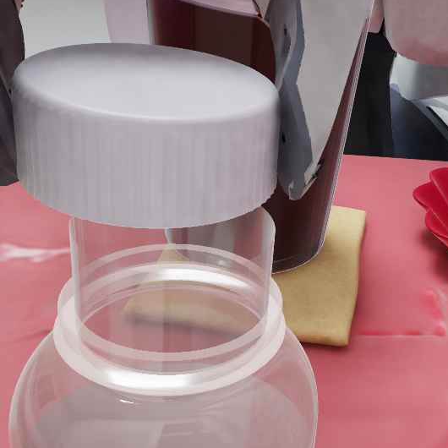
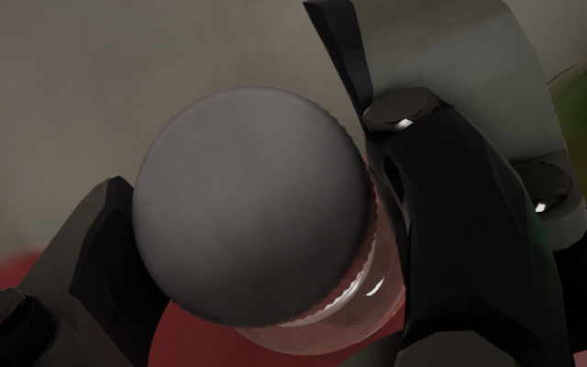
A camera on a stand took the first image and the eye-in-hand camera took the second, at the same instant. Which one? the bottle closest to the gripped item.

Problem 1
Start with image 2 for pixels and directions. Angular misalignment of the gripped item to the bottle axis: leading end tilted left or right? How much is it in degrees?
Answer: 0°
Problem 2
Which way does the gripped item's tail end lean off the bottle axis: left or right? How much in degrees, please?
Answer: 0°
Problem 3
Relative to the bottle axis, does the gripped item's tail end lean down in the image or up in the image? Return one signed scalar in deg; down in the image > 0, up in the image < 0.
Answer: 1
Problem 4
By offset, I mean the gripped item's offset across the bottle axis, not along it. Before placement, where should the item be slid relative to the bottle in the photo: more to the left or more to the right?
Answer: It should be slid more to the left.
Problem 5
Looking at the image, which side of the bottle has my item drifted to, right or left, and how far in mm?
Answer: Right, 3.6 mm
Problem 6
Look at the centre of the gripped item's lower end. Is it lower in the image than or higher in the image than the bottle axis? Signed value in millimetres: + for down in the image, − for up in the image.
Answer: -1.6
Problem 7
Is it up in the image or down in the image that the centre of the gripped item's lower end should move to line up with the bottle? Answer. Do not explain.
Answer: down
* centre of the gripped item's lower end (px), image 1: (154, 173)
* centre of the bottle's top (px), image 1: (176, 295)
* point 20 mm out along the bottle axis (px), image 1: (177, 205)
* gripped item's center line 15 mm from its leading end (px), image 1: (154, 91)
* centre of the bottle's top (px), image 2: (281, 234)
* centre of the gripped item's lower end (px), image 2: (268, 213)
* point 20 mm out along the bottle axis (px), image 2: (259, 225)
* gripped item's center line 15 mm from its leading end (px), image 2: (247, 203)
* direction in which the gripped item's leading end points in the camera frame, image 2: [0.20, 0.16, 0.97]
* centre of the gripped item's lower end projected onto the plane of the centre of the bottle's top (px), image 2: (295, 227)
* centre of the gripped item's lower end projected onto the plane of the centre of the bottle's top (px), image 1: (154, 296)
